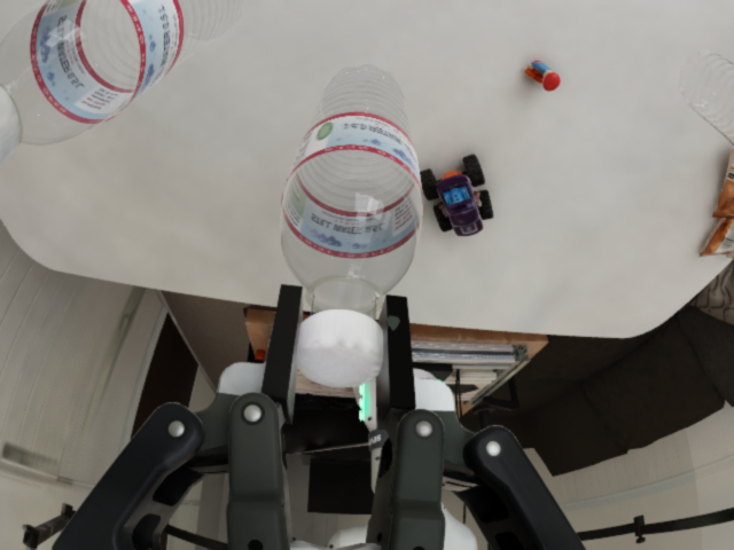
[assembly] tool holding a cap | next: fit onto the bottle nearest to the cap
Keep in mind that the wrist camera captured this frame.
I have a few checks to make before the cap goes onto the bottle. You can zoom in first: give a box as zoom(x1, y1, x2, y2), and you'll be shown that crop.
zoom(290, 260, 440, 410)
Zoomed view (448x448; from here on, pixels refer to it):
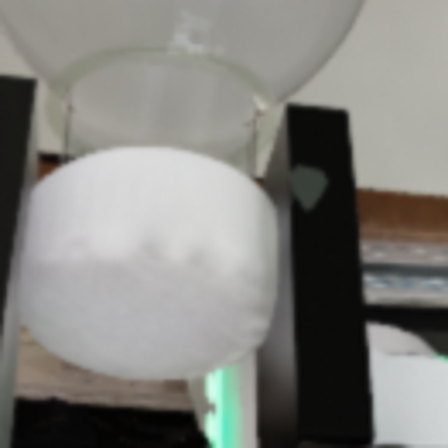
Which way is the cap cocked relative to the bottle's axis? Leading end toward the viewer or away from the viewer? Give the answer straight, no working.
Away
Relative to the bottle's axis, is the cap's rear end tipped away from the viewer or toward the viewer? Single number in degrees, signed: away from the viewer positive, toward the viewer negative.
-10
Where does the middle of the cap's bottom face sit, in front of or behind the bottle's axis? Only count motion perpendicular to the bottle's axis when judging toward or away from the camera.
In front
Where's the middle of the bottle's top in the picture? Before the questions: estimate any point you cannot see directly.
(156, 192)
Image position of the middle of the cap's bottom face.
(150, 231)
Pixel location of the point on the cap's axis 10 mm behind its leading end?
(147, 307)
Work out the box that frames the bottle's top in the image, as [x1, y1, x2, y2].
[57, 139, 254, 239]
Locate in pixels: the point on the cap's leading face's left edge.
(21, 223)
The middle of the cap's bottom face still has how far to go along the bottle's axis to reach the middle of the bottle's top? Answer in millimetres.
6 mm
